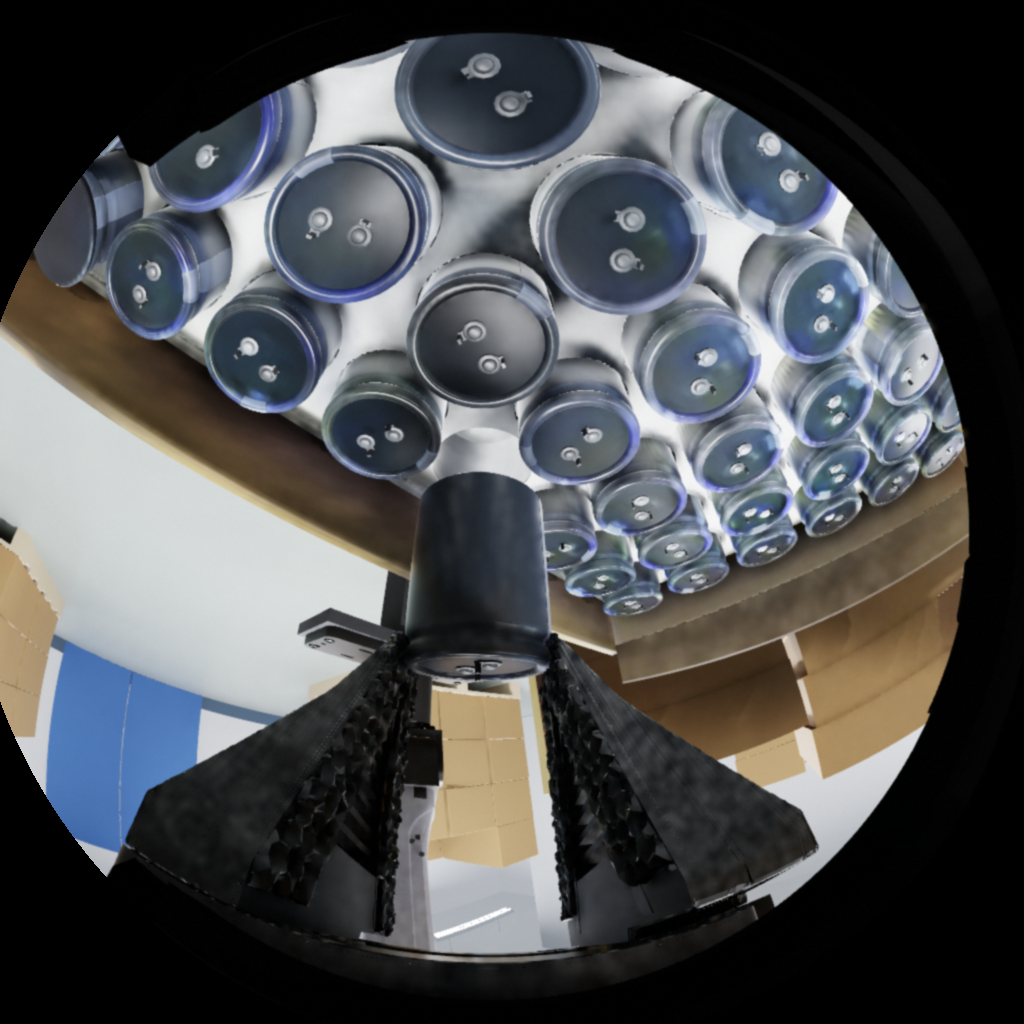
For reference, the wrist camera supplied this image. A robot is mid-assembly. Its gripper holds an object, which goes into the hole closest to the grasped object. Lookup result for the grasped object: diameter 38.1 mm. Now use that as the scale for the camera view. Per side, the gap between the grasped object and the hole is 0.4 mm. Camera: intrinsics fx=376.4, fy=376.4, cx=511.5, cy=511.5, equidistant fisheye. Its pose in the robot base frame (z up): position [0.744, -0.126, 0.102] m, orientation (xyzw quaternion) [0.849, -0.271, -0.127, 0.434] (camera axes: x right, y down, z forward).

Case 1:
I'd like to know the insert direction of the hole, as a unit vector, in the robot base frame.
[0.00, 0.00, -1.00]

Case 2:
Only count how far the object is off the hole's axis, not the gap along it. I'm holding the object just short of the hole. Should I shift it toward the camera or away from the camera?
I should shift it away from the camera.

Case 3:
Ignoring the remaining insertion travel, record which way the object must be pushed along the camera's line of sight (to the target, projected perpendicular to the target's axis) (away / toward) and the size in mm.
Away, 14.2 mm

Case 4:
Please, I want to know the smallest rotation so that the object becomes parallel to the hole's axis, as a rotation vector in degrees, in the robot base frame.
[-2, 1, 0]

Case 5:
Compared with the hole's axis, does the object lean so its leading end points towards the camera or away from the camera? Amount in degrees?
towards, 2°

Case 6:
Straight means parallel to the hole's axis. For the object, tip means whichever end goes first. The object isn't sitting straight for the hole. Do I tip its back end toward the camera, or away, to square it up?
Toward

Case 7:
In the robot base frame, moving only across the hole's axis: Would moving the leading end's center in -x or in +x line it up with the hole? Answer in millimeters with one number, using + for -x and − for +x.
9.0

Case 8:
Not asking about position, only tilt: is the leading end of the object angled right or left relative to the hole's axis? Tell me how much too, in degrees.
0°

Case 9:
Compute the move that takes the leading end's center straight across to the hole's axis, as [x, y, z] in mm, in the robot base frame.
[-9.0, -11.0, 0.0]
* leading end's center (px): (480, 508)
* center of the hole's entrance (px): (482, 465)
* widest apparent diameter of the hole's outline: 99 px
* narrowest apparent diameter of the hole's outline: 68 px
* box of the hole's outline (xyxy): [433, 428, 532, 496]
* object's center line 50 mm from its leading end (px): (478, 670)
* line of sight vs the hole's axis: 47°
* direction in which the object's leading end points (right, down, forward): [-0.03, -0.83, 0.56]
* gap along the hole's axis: 31.5 mm
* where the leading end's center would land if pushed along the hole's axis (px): (483, 439)
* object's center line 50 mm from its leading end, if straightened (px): (476, 669)
